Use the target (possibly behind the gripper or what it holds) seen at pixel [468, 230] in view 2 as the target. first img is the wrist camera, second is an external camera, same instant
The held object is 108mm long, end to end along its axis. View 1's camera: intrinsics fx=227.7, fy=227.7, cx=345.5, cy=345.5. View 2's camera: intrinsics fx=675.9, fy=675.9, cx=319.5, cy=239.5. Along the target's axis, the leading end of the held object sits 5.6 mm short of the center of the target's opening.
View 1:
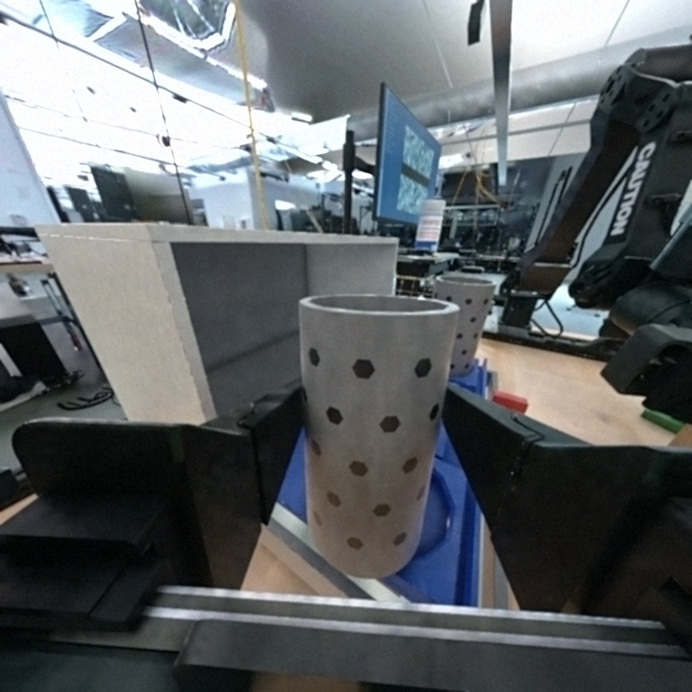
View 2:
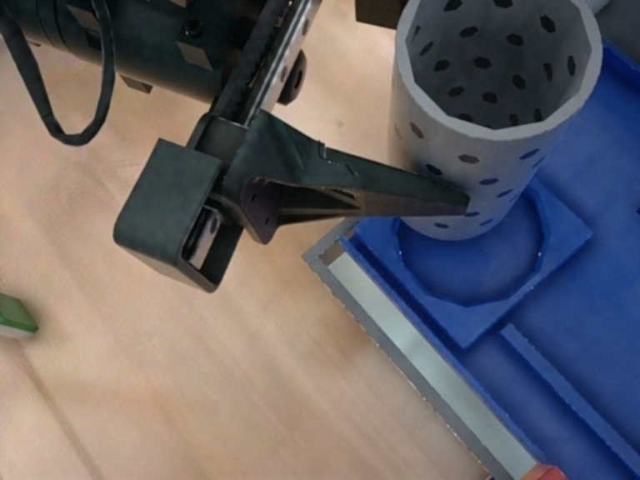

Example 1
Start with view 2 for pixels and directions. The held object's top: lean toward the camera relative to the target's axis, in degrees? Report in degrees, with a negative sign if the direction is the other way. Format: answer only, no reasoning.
2

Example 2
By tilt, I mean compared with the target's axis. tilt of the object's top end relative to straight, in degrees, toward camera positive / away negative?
+2°

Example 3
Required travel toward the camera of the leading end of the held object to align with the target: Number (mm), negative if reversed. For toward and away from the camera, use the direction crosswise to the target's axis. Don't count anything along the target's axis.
22.8

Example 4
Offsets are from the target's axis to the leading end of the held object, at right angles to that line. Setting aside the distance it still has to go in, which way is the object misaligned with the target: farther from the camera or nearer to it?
Farther

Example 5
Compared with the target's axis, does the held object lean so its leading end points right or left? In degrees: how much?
7° left
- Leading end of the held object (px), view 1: (363, 509)
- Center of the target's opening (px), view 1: (394, 489)
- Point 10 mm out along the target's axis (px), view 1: (396, 478)
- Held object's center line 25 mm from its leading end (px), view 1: (365, 471)
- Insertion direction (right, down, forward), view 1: [-0.03, 0.91, 0.42]
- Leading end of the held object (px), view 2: (450, 176)
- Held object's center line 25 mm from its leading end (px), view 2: (457, 155)
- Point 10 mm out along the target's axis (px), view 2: (469, 223)
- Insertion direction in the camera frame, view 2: [0.19, 0.29, 0.94]
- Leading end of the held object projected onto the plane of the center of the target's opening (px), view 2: (450, 181)
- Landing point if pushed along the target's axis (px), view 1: (362, 515)
